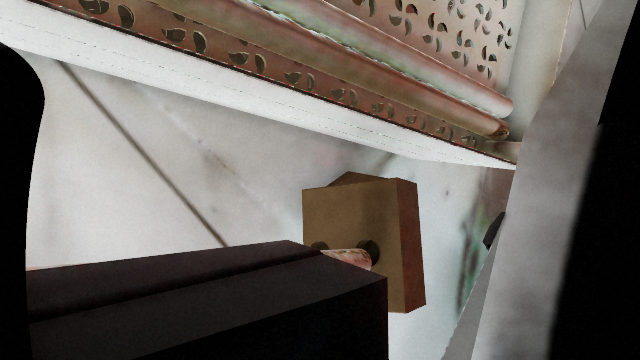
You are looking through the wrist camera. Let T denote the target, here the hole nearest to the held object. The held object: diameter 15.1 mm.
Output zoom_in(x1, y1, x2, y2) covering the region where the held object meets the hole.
zoom_in(330, 220, 430, 320)
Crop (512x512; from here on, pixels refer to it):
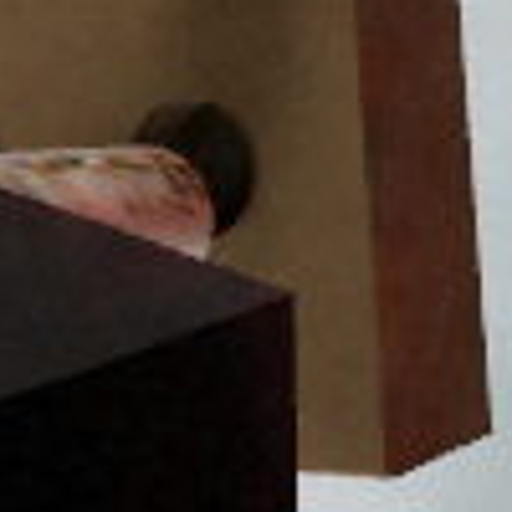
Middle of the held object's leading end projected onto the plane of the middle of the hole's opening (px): (208, 209)
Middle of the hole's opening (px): (189, 168)
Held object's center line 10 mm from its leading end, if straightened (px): (105, 222)
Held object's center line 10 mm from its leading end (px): (106, 222)

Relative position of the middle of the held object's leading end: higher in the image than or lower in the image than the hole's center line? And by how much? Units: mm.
5 mm lower
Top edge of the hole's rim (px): (180, 97)
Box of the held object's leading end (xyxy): [89, 145, 214, 288]
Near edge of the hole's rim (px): (254, 161)

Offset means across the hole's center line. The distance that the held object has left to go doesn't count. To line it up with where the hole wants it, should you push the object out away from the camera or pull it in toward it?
Push out

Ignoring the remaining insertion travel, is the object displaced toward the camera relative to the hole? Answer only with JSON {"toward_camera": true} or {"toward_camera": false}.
{"toward_camera": true}

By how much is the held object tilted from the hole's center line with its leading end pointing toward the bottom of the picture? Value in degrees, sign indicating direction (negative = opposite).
0
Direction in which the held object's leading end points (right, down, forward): [0.54, 0.12, 0.83]
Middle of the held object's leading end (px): (150, 216)
